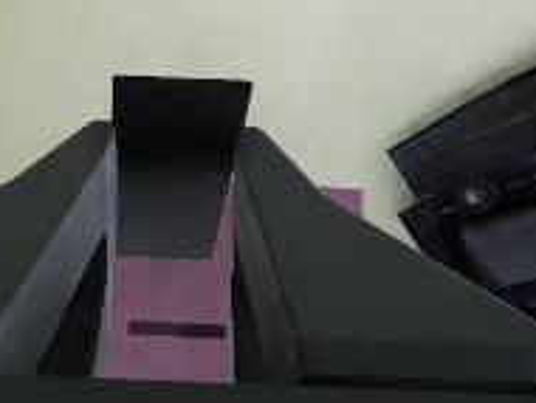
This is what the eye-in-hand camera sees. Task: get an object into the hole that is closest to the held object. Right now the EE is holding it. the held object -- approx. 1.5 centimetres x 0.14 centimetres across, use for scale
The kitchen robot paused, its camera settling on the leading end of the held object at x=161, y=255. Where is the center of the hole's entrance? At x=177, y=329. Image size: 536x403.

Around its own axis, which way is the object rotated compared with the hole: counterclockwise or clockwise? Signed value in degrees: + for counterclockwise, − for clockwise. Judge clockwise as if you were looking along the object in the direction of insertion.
+1
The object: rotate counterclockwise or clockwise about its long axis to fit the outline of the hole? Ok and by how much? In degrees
1° clockwise
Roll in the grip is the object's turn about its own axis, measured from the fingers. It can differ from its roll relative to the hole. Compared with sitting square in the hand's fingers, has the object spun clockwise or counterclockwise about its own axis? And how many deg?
1° counterclockwise
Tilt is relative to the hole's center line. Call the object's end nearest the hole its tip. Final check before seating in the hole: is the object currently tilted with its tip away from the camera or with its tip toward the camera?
It is tilted with its tip 8° away from the camera.
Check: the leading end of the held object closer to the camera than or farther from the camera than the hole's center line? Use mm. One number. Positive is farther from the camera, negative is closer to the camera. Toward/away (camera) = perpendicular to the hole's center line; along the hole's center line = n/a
-2
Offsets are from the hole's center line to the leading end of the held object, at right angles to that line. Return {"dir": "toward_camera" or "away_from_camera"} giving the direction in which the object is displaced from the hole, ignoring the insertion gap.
{"dir": "toward_camera"}
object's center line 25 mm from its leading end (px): x=169, y=193
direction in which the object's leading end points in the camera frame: [-0.06, 0.30, 0.95]
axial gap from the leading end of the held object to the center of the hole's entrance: 30 mm
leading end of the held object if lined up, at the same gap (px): x=187, y=246
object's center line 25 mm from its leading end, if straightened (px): x=168, y=168
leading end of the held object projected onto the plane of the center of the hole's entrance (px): x=154, y=337
